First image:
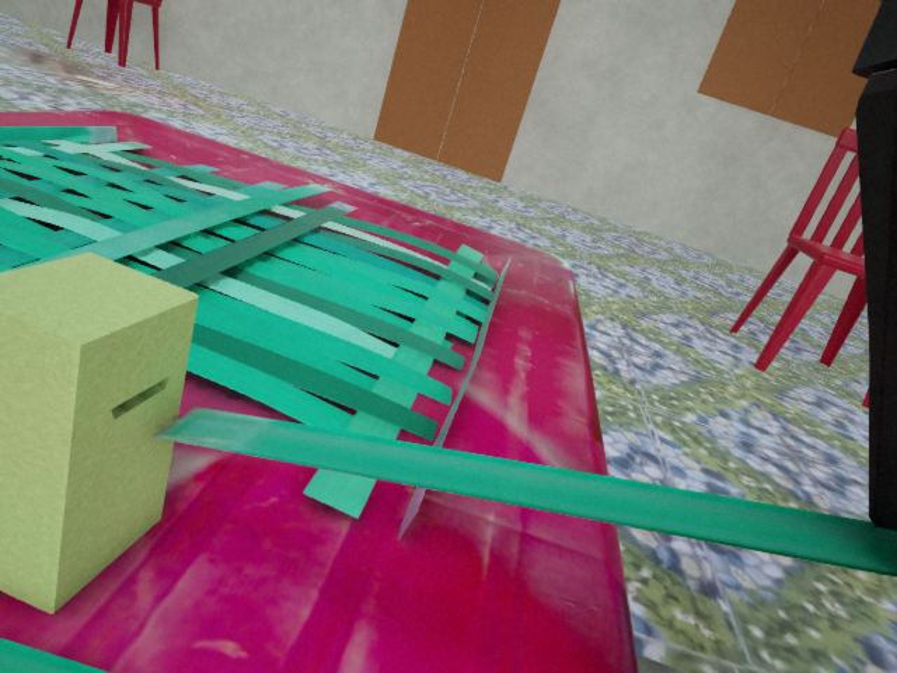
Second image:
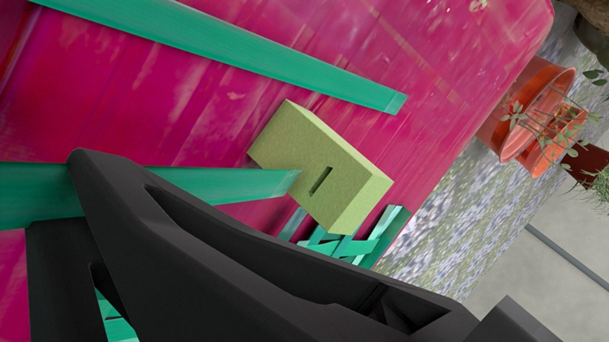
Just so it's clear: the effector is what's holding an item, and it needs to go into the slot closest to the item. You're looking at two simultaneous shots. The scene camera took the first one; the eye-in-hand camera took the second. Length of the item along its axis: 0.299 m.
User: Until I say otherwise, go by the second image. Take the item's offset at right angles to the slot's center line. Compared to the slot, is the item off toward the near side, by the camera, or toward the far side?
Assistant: Toward the far side, 11.5 mm.
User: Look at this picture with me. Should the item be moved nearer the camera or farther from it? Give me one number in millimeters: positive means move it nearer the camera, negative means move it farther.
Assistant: +11.5 mm
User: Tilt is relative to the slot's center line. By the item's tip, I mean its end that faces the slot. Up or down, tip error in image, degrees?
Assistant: Up 5°
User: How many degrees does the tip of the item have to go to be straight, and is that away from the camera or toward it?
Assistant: 14°, toward the camera
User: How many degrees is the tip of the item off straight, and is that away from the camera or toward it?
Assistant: 14°, away from the camera
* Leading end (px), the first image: (173, 421)
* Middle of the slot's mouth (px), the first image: (141, 397)
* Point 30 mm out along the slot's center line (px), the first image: (276, 453)
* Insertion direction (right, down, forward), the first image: [-0.93, -0.35, 0.11]
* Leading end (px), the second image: (293, 182)
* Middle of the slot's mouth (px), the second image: (319, 181)
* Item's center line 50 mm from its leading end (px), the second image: (253, 184)
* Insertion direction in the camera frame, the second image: [0.47, 0.14, 0.87]
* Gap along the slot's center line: 2.6 mm
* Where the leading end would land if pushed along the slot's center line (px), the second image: (296, 183)
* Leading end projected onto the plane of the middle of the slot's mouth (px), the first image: (162, 417)
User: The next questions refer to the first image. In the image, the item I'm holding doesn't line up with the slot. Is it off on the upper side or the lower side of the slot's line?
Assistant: lower
